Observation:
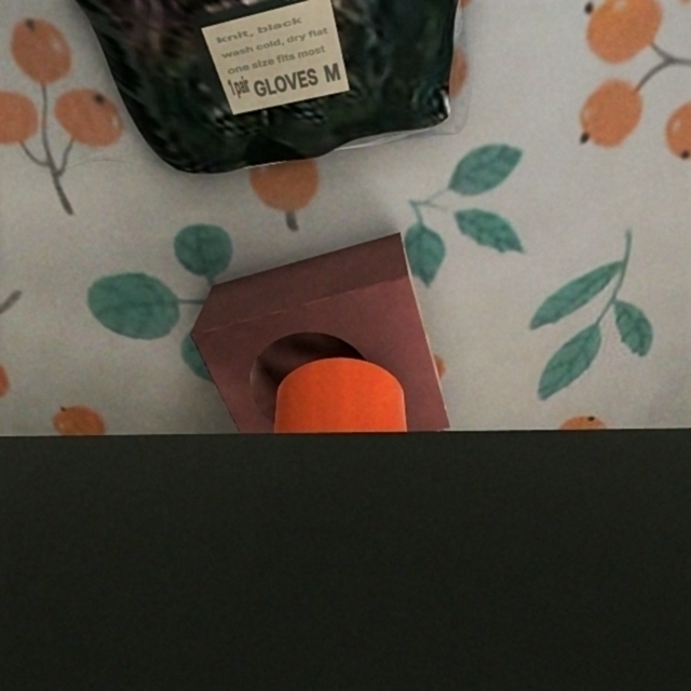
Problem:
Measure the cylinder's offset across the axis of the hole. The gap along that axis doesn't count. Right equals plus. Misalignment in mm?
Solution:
10.3 mm
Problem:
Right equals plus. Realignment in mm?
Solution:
-10.3 mm
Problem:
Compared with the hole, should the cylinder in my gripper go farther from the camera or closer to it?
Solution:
It should go farther from the camera.
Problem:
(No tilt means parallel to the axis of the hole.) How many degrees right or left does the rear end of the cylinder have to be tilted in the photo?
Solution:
2° left.
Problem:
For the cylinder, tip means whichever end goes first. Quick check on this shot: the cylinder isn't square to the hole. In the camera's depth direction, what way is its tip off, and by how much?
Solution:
Toward the camera, 18°
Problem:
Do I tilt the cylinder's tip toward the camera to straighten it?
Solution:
No.
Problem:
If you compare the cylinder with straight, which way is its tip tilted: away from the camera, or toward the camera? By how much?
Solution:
Toward the camera, 18 degrees
